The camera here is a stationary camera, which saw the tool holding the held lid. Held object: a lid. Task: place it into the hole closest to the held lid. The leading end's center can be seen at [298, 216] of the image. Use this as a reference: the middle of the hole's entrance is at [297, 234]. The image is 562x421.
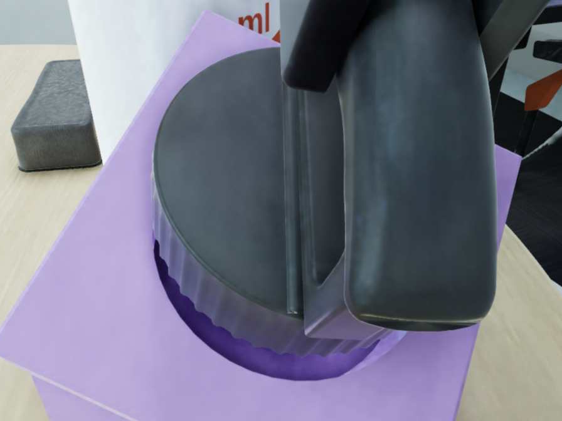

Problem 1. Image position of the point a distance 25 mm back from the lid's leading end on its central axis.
[329, 151]

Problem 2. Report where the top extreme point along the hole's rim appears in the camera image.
[293, 113]

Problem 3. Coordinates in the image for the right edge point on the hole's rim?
[430, 242]

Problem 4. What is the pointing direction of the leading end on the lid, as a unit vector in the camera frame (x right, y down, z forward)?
[-0.17, 0.47, 0.87]

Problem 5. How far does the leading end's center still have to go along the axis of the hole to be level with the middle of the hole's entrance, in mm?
5.8 mm

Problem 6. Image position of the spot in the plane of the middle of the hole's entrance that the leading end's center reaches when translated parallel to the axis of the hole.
[293, 225]

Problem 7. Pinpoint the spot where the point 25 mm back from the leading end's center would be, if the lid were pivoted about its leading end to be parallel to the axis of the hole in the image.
[330, 165]

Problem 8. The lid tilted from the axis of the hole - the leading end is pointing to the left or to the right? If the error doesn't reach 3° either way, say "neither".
neither

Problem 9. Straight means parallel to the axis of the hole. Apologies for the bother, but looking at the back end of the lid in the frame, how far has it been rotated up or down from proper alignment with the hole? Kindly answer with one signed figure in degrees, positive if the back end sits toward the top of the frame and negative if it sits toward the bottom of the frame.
+8°

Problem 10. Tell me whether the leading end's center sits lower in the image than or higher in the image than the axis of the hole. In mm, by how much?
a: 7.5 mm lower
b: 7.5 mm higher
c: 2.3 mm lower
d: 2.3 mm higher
d

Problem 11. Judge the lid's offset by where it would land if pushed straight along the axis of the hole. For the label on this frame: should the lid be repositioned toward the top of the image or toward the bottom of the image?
Bottom
